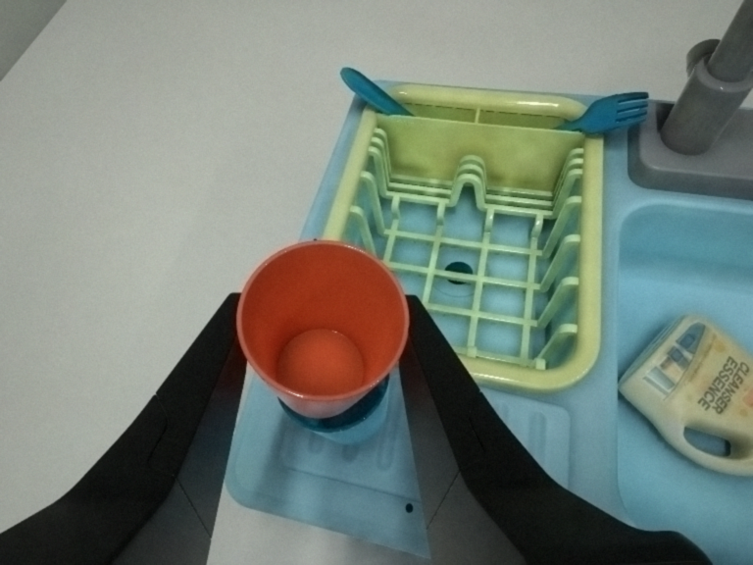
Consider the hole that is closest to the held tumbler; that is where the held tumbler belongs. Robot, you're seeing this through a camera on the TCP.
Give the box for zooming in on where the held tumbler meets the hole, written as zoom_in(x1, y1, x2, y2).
zoom_in(220, 260, 470, 510)
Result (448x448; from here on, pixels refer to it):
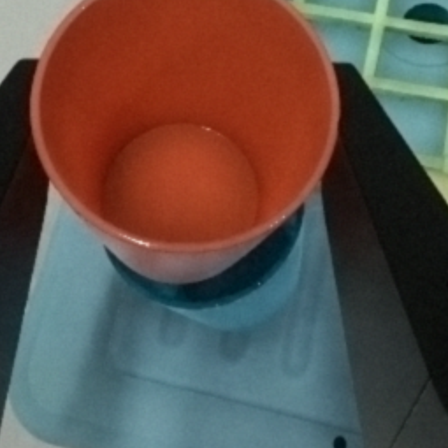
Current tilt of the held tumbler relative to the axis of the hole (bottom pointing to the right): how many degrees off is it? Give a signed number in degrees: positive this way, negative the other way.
-12.8
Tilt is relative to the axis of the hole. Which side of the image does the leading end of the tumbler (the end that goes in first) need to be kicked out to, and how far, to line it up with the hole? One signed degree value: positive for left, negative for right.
-12.8°
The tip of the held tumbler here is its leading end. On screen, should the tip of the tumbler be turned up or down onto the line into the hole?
down
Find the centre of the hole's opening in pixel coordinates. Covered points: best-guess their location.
(200, 201)
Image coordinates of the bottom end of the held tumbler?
(181, 200)
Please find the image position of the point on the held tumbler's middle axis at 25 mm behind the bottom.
(183, 160)
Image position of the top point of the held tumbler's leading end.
(185, 122)
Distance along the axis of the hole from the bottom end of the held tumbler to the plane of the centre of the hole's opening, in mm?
7.5 mm
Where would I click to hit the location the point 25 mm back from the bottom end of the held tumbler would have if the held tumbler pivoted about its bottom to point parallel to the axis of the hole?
(149, 152)
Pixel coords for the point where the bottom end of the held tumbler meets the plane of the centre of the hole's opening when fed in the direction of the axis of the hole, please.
(188, 212)
